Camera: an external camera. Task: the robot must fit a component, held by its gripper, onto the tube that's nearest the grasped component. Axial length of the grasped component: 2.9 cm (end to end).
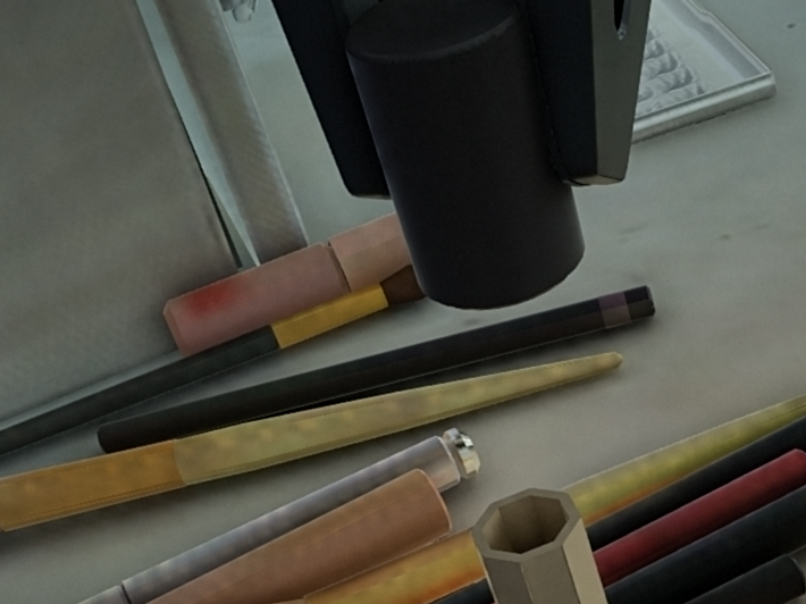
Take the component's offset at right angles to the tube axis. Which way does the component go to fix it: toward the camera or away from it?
Away from the camera, 5 mm.
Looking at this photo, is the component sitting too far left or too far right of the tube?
It's sitting too far right.
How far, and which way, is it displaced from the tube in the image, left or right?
6 mm right
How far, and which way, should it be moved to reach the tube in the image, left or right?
6 mm left
